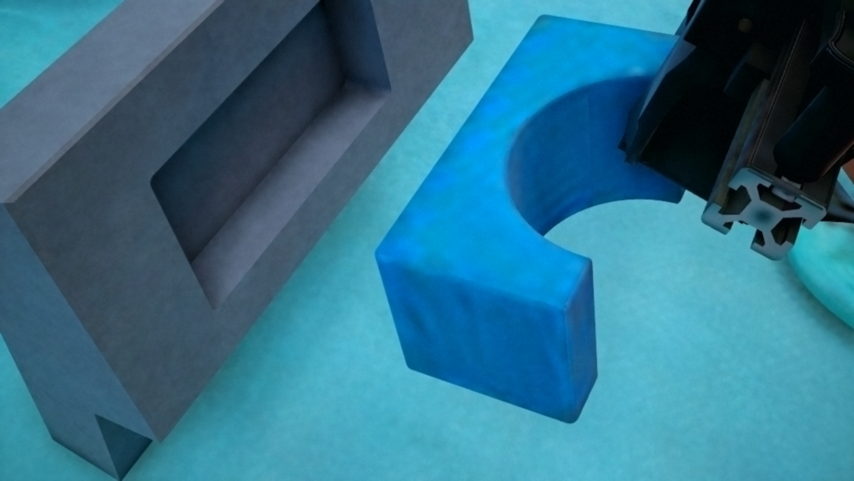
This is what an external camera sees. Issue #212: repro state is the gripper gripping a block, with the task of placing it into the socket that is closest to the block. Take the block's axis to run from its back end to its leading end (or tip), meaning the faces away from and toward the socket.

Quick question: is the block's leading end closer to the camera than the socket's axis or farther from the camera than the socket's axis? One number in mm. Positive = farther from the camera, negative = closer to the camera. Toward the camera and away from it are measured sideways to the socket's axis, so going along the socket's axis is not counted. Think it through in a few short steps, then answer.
Leading end at (474, 184), socket at (289, 129)
Gap along the axis ≈ 33.8 mm
Pushed straight in, it lands at (309, 142)
Its miss has a component of 22.5 px farther from the camera
Scale that way ≈ 3.18 px/mm
Offset = 22.5 / 3.18 = 7.1 mm
Final answer: +7.1
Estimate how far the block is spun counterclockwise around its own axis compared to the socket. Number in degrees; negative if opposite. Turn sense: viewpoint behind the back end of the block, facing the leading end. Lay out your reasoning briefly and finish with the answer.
Across its leading end, its midline runs from (388, 315) to (545, 76)
Matched to the socket, that would run from (387, 313) to (545, 78)
So it's rolled about 1° counterclockwise
Final answer: +1
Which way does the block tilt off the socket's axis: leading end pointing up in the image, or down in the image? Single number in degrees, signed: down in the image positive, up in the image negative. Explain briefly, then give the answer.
Leading end at (474, 184)
20 mm back along its center line: (585, 214)
If it were straight, that would be at (585, 213)
The difference has a component of 1.0 px down in the image
At about 6.31 px/mm, that's 1.0 / 6.31 = 0.2 mm
Its back end leans asin(0.2 / 20) = 1° that way, so its leading end points up in the image
Final answer: -1
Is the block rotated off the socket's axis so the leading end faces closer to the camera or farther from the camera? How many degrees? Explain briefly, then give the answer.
If it were straight, the block would be seen about 66° from end-on
It's seen about 67° from end-on
Its back end leans 67 - 66 = 1° farther from the camera, so its leading end points closer to the camera
Final answer: 1° closer
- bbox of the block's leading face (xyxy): [369, 10, 550, 369]
